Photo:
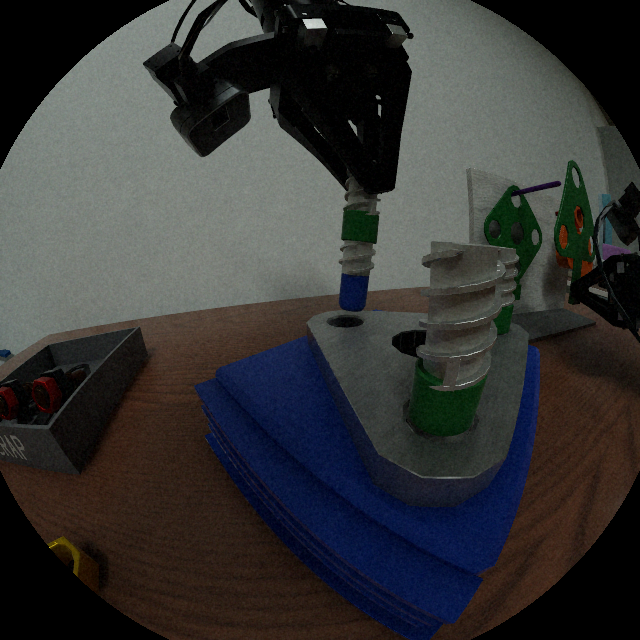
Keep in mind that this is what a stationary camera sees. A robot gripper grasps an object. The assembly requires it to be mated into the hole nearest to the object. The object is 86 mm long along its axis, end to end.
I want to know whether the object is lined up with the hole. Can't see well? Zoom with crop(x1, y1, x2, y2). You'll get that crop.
crop(270, 180, 440, 350)
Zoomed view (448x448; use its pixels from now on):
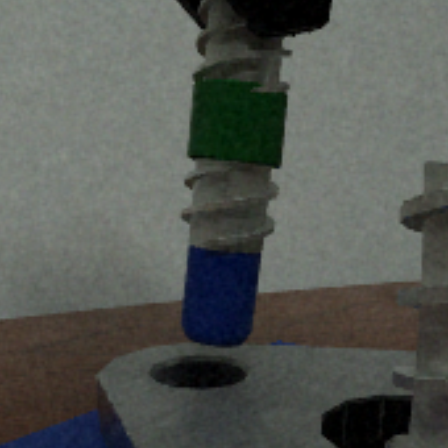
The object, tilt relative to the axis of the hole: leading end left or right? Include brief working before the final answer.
Leading end at (214, 339)
50 mm back along its center line: (238, 110)
If it were straight, that would be at (207, 108)
The difference has a component of 31.9 px right
At about 4.79 px/mm, that's 31.9 / 4.79 = 6.7 mm
Its back end leans asin(6.7 / 50) = 8° that way, so its leading end points left
So: Left
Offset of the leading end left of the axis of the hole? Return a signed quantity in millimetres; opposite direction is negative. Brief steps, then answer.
Leading end at (214, 339), hole at (200, 370)
Gap along the axis ≈ 7.7 mm
Pushed straight in, it lands at (215, 372)
Its miss has a component of 14.8 px right
Scale that way ≈ 4.44 px/mm
Offset = 14.8 / 4.44 = 3.3 mm
So: -3.3
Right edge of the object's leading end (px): (246, 343)
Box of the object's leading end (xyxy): [182, 331, 246, 348]
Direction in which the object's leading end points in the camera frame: [-0.08, 0.95, 0.29]
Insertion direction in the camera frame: [0.05, 0.95, 0.32]
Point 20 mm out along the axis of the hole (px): (198, 283)
